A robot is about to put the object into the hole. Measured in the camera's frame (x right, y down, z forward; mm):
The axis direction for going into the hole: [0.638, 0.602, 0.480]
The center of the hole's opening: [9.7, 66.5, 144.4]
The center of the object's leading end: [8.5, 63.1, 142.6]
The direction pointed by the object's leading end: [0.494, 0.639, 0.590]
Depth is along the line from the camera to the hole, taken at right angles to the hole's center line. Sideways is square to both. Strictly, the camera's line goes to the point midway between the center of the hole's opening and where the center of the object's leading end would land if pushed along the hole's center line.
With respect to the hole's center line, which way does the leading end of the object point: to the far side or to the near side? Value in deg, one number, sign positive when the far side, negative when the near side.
+9.9
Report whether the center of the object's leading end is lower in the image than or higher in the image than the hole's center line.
Higher
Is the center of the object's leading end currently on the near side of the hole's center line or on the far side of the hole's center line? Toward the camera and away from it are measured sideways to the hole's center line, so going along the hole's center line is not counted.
Near side
